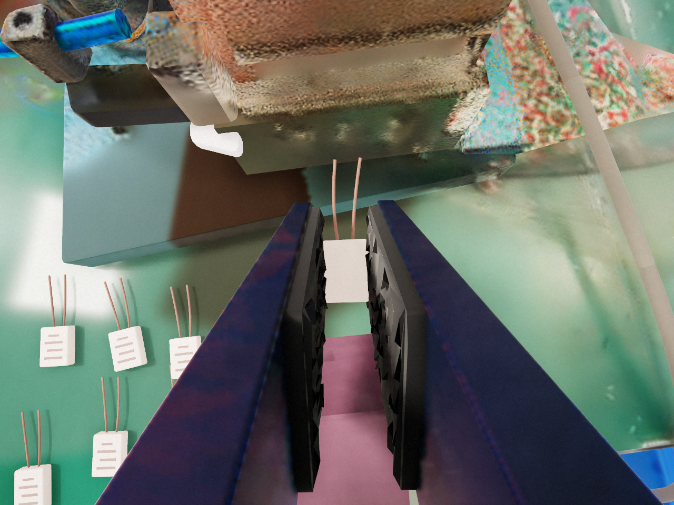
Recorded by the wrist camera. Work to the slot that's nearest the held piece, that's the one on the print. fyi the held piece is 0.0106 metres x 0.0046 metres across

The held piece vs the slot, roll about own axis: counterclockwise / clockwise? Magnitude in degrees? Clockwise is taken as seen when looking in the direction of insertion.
9° clockwise

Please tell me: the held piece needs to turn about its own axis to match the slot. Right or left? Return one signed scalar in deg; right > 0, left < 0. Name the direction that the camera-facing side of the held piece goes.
9

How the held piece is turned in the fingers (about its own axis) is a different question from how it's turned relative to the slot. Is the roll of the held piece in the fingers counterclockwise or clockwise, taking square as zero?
Clockwise

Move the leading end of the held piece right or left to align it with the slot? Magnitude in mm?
10 mm left

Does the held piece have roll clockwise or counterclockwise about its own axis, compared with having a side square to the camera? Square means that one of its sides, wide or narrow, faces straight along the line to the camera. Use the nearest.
Clockwise

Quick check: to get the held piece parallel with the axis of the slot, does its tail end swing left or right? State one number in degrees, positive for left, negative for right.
4

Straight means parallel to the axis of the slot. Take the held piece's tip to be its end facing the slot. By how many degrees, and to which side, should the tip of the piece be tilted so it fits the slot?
4° to the right

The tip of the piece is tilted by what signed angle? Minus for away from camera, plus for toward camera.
+18°

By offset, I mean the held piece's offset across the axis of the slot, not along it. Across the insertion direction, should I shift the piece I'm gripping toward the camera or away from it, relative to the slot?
I should shift it away from the camera.
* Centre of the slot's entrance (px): (313,357)
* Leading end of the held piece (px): (347,302)
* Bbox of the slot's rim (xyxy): [289, 350, 335, 365]
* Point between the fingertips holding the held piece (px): (345,258)
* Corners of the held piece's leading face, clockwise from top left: (323,303), (326,302), (370,301), (369,301)
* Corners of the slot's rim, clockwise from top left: (291,354), (335,350), (335,360), (289,365)
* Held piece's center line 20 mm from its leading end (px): (344,218)
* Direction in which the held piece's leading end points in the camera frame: [0.03, 1.00, -0.08]
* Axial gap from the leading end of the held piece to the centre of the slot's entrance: 15 mm
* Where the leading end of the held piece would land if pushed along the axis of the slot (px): (352,359)
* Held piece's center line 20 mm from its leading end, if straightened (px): (339,218)
